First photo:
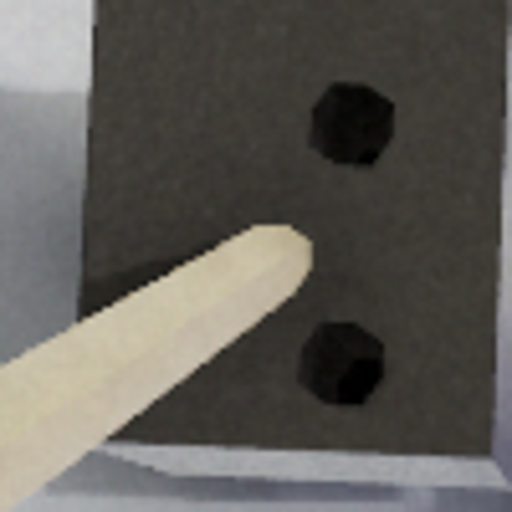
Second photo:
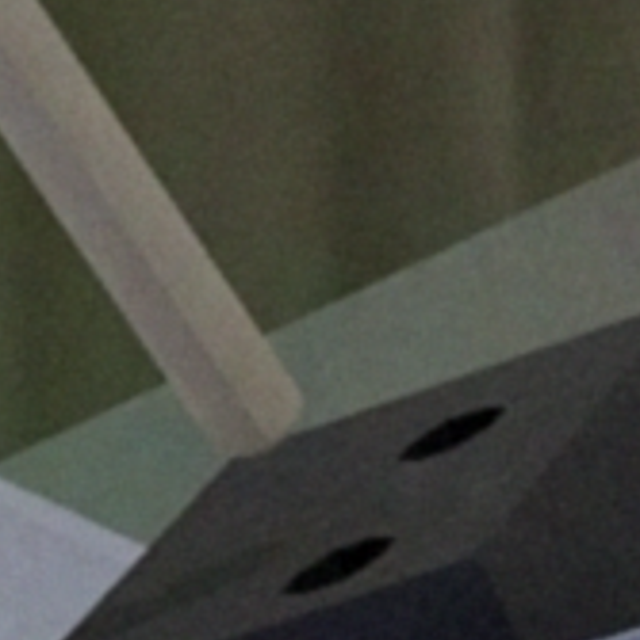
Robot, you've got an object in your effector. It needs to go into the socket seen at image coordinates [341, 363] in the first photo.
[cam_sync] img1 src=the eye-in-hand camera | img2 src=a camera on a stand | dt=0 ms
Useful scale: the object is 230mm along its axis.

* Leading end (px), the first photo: (277, 257)
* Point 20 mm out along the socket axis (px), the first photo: (319, 342)
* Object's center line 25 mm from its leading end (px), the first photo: (232, 287)
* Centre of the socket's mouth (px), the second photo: (338, 565)
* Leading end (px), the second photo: (266, 434)
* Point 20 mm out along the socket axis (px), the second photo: (196, 279)
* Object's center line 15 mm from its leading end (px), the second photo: (141, 247)
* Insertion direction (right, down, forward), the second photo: [0.43, 0.89, 0.18]
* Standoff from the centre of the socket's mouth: 7.3 mm
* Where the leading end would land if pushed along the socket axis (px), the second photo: (317, 535)
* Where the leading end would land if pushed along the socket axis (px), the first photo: (286, 268)

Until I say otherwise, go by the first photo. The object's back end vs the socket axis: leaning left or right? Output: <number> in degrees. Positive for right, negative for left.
-2

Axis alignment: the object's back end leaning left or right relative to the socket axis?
Left

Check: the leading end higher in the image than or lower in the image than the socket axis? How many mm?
8.3 mm higher

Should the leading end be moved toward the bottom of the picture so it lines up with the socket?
Yes

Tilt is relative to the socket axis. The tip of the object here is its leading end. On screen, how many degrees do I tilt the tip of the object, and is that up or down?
12°, down

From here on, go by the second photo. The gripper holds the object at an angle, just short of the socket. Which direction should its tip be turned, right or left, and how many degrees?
Left, 7 degrees

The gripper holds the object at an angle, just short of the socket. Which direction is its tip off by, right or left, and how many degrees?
Right, 7 degrees
